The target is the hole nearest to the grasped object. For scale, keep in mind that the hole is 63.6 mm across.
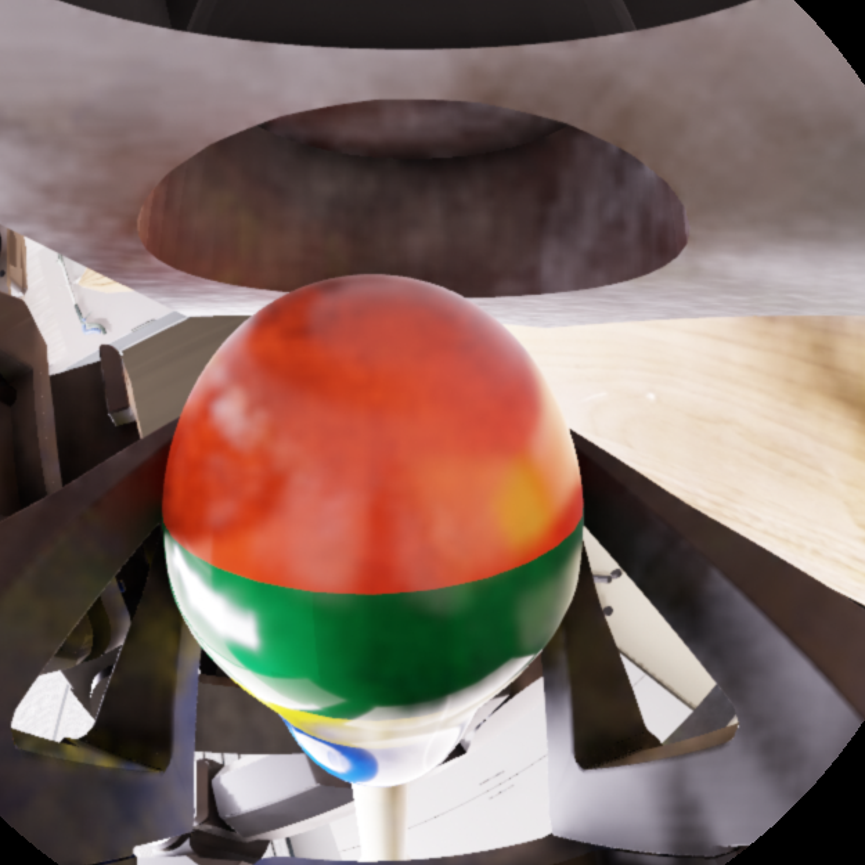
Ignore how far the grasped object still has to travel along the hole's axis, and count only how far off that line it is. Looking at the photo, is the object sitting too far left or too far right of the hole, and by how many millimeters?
Too far left, 5.4 mm
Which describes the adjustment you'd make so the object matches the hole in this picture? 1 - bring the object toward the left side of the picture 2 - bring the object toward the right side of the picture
2
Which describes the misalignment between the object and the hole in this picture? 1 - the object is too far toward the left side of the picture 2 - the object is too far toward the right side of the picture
1
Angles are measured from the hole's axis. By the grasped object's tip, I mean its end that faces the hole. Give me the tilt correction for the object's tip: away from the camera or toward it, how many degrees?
Toward the camera, 2°
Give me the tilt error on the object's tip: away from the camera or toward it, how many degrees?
Away from the camera, 2°
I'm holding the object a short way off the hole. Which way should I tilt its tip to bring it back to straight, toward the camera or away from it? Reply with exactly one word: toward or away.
toward
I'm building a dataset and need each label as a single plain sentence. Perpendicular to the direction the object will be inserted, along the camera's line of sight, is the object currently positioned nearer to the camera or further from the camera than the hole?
It is positioned further from the camera.
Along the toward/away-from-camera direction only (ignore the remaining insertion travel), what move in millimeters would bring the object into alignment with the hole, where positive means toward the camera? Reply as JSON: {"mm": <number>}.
{"mm": 7.5}
